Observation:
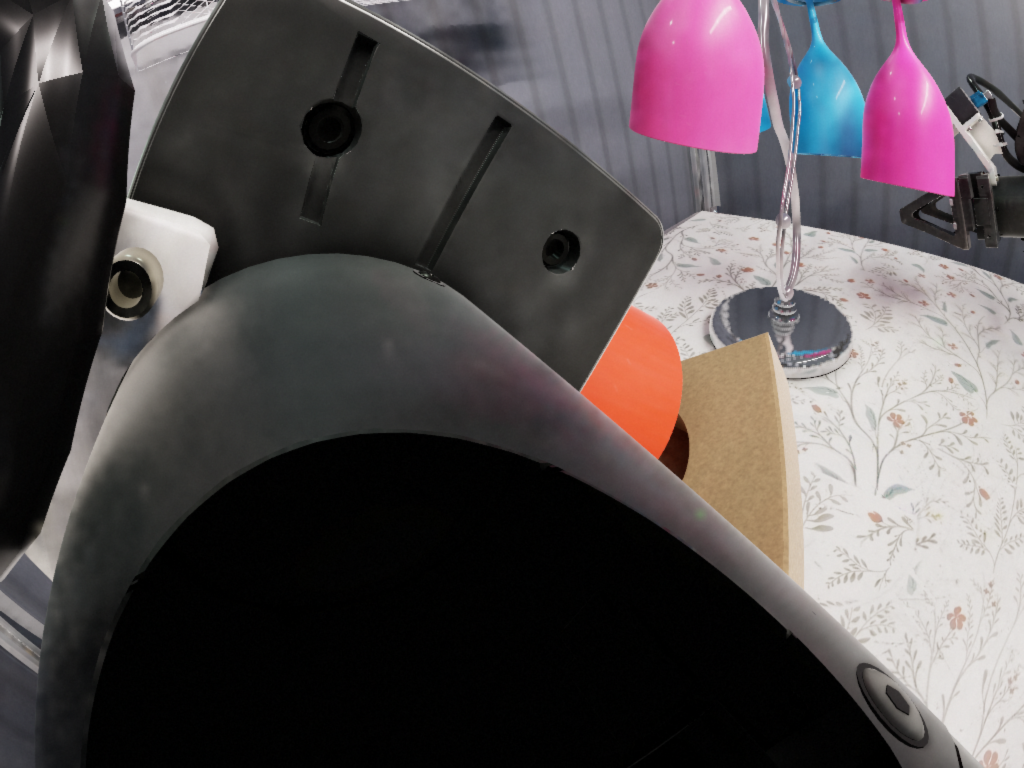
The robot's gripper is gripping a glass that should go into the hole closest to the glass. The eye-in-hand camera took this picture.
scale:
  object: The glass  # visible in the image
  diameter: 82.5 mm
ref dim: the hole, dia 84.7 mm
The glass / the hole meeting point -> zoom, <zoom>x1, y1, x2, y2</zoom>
<zoom>490, 210, 900, 620</zoom>
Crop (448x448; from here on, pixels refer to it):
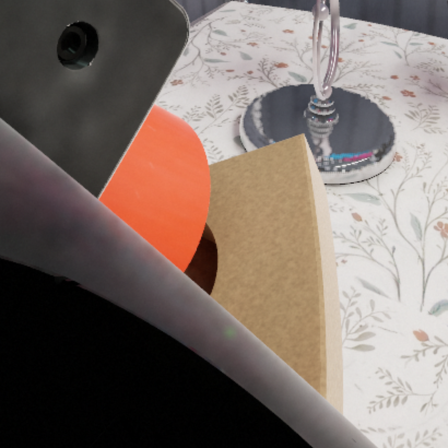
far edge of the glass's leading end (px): (78, 173)
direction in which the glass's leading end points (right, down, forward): [0.83, 0.31, 0.46]
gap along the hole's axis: 27 mm
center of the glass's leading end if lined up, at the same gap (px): (85, 246)

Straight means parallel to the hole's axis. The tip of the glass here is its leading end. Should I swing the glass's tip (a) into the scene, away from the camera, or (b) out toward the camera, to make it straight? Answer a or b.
b

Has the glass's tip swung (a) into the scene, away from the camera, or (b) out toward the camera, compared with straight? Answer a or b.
a
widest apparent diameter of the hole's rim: 207 px
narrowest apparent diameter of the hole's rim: 139 px
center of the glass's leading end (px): (123, 213)
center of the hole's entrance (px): (121, 284)
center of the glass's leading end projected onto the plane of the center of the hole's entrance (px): (157, 254)
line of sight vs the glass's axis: 51°
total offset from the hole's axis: 19 mm
